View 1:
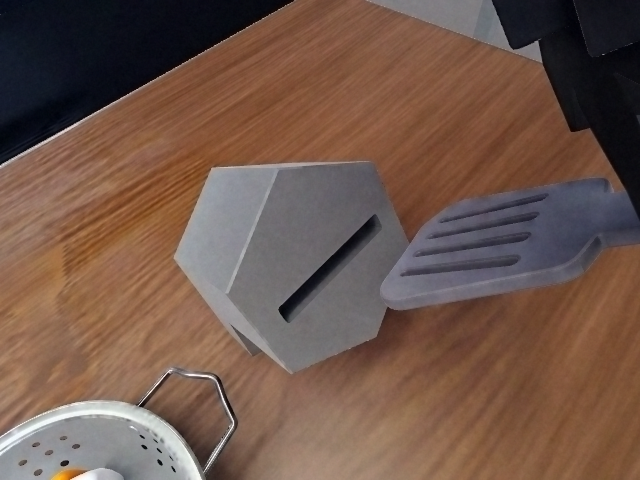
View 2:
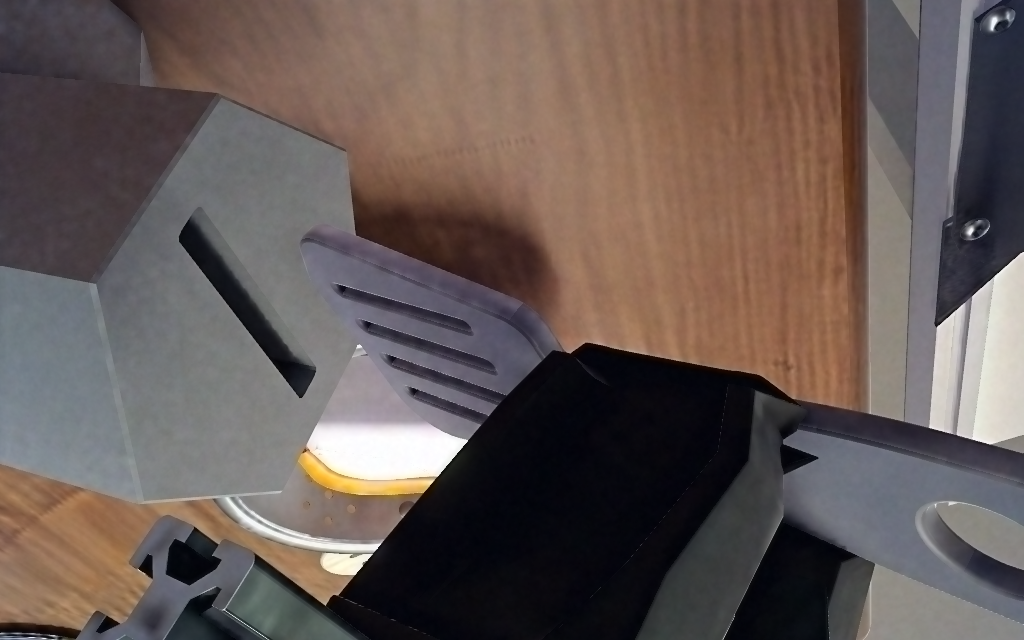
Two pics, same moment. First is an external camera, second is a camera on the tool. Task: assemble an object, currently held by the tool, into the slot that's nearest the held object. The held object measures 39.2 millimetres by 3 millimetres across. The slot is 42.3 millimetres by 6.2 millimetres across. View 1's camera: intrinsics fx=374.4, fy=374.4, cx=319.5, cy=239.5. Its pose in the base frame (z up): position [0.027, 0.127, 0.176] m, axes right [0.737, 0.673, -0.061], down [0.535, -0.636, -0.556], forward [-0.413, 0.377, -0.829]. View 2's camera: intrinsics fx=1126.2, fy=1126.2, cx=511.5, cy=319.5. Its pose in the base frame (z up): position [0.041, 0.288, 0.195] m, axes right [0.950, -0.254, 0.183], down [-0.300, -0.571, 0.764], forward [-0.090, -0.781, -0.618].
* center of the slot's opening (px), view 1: (334, 265)
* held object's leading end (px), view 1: (406, 253)
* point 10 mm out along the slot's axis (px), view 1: (357, 273)
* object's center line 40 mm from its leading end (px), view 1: (601, 221)
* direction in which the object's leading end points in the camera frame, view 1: [-0.61, 0.16, 0.78]
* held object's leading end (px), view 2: (353, 325)
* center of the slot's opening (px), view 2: (254, 310)
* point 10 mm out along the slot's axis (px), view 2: (309, 321)
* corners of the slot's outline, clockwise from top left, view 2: (198, 203), (317, 369), (301, 400), (176, 238)
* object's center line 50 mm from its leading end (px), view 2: (649, 422)
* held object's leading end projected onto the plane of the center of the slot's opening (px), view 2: (219, 300)
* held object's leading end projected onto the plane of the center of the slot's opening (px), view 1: (346, 239)

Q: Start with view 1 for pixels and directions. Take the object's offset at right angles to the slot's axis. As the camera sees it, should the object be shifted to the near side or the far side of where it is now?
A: the near side

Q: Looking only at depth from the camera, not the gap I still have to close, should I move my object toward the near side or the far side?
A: Toward the near side.

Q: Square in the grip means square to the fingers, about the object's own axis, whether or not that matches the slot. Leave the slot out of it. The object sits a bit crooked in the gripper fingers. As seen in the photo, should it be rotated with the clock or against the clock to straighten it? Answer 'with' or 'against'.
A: against

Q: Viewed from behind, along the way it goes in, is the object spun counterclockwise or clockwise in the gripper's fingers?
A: clockwise

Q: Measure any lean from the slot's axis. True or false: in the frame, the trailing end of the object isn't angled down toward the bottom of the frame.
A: True

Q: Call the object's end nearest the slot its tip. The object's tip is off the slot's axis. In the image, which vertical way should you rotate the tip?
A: Up

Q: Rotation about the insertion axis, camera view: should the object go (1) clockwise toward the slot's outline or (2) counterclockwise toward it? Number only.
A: 2
